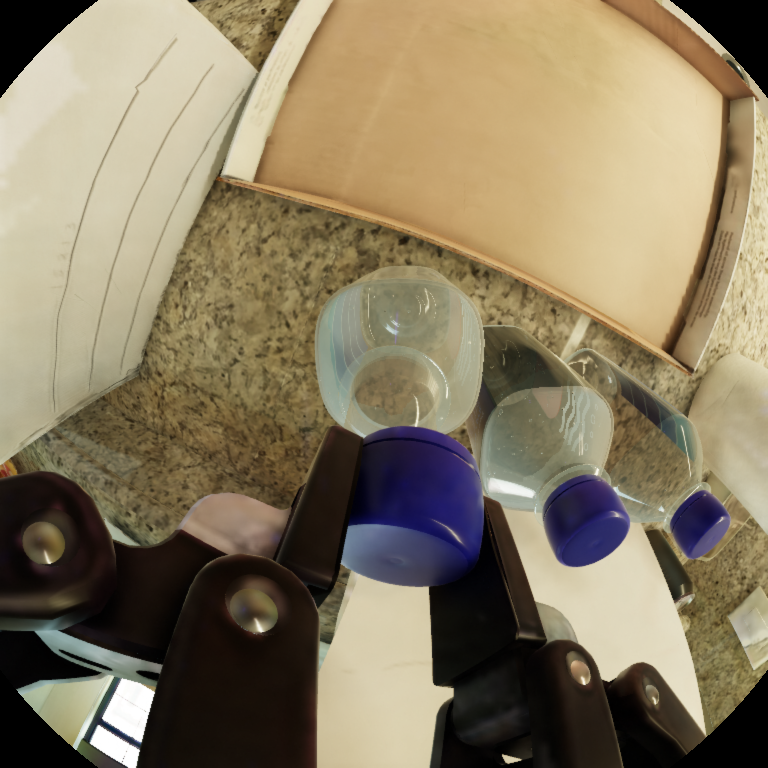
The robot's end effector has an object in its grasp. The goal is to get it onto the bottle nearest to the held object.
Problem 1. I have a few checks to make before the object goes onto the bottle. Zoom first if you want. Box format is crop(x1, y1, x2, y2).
crop(280, 370, 550, 640)
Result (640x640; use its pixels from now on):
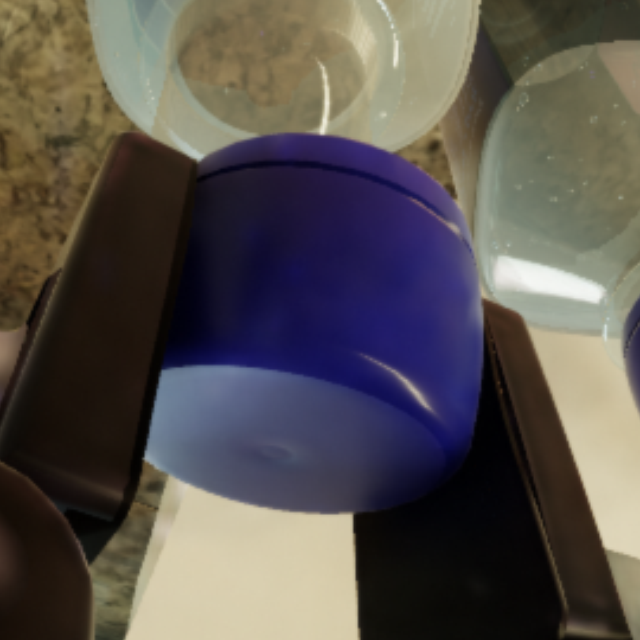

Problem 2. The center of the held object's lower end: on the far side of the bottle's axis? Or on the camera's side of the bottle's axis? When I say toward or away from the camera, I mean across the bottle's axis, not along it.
Far side

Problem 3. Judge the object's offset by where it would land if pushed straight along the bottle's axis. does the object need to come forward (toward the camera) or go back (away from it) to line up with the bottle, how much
forward, 3.0 mm

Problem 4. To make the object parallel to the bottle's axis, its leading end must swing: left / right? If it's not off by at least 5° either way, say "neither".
Left

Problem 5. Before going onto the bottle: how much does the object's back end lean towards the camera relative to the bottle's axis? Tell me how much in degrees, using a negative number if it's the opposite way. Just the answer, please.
-12
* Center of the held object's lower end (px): (317, 242)
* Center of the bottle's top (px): (259, 150)
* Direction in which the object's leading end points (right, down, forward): [0.20, -0.56, 0.80]
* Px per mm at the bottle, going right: 9.8
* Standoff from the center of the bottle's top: 10.8 mm
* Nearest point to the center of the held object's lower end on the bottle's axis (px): (251, 212)
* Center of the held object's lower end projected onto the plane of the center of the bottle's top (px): (318, 178)
